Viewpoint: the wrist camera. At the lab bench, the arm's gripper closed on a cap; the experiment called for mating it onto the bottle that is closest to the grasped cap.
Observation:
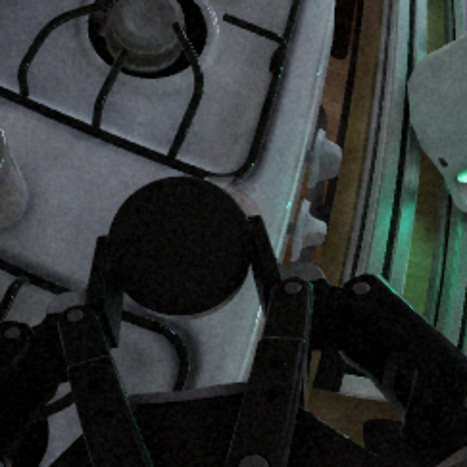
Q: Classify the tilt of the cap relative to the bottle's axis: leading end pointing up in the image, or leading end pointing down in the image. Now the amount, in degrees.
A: Down, 3 degrees
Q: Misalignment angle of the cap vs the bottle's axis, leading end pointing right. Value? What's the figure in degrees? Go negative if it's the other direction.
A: 13
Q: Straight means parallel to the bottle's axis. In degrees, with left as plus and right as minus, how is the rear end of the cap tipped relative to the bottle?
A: +13°
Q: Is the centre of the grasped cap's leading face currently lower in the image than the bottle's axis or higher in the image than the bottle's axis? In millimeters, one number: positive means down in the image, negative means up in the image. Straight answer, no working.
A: 16.1
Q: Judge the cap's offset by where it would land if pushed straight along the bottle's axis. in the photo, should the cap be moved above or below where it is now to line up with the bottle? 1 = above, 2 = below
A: 1
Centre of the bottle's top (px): (224, 224)
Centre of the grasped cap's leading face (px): (182, 254)
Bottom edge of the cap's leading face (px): (182, 320)
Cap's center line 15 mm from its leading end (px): (179, 245)
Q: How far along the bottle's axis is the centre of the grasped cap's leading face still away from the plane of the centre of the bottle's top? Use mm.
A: Can't tell exactly at this size: roughly 4 to 26 mm. A closer look would settle it.
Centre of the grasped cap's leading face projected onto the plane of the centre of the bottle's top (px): (175, 260)
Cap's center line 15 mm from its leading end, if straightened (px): (189, 247)
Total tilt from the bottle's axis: 13 degrees
